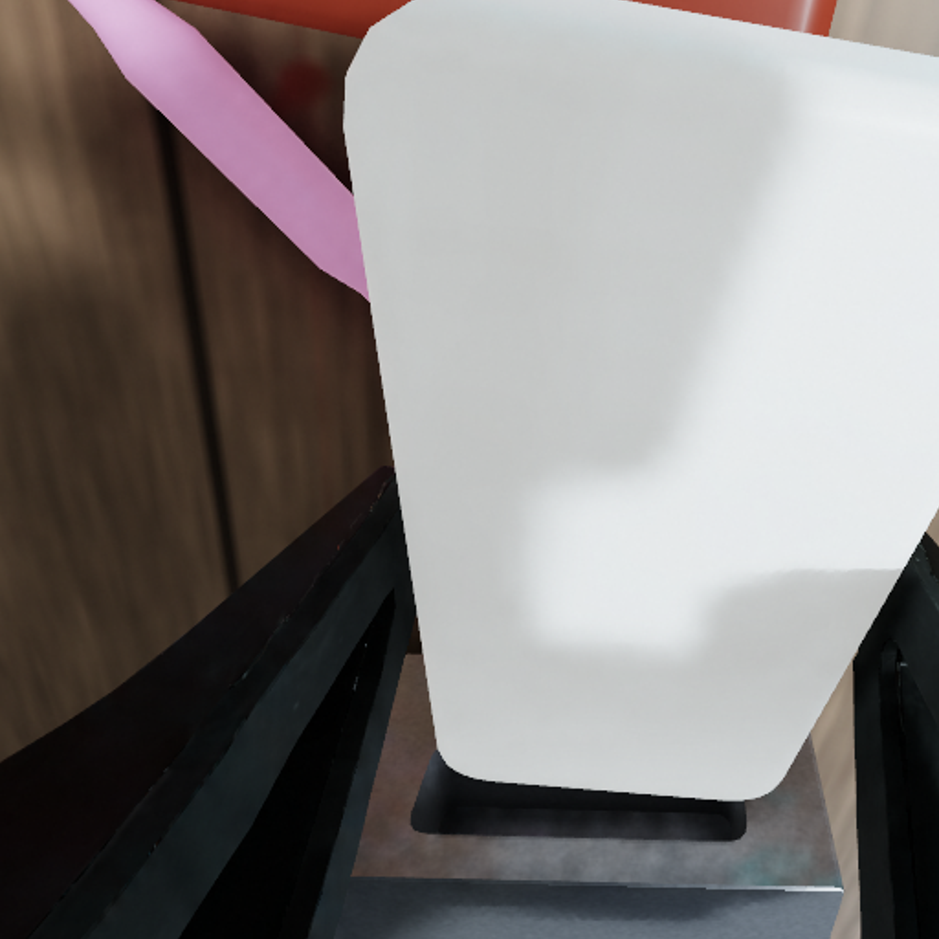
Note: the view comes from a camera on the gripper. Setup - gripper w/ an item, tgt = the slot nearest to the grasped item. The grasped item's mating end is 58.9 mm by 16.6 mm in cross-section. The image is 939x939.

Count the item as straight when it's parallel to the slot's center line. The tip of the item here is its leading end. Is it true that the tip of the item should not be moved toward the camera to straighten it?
No
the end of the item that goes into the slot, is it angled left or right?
left
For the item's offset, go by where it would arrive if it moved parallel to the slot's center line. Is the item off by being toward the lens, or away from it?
Away from the lens, 2.4 mm.
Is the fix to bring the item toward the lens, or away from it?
Toward the lens, 2.4 mm.
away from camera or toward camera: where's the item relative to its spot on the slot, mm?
away from camera, 2.4 mm
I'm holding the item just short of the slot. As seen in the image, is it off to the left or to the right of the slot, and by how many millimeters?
To the right, 5.3 mm
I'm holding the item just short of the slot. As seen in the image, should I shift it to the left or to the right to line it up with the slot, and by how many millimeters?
To the left, 5.3 mm
